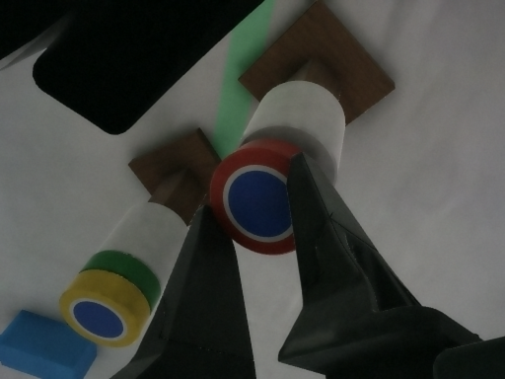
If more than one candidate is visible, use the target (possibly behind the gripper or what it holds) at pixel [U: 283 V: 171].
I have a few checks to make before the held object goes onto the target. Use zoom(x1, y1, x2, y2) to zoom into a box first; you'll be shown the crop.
zoom(170, 70, 380, 280)
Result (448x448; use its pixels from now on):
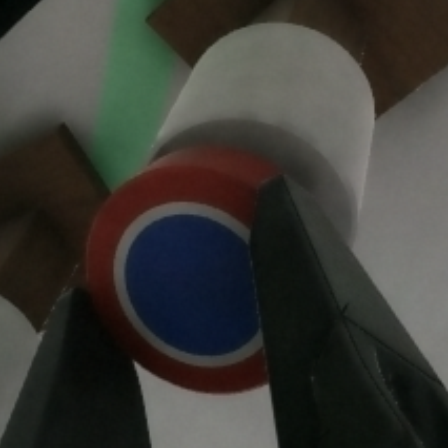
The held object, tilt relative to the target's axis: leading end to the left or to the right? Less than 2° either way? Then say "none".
right
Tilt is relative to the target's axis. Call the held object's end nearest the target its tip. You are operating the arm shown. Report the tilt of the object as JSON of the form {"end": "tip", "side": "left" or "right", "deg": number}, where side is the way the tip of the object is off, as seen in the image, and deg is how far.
{"end": "tip", "side": "right", "deg": 12}
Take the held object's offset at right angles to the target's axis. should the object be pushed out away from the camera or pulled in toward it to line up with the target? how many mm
pulled in toward the camera, 4.7 mm
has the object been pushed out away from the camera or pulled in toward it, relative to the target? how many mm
pushed out away from the camera, 4.7 mm
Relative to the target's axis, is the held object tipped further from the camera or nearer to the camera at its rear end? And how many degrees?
8° nearer
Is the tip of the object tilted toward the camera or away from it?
away
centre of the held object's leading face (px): (222, 257)
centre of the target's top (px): (242, 216)
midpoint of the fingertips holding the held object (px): (188, 251)
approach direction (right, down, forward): [0.24, -0.56, 0.80]
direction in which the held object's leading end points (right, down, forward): [0.38, -0.37, 0.85]
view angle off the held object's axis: 30°
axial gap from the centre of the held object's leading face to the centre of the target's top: 7.1 mm
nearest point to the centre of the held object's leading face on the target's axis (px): (235, 238)
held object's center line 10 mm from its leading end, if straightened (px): (210, 291)
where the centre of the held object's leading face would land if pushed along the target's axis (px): (229, 235)
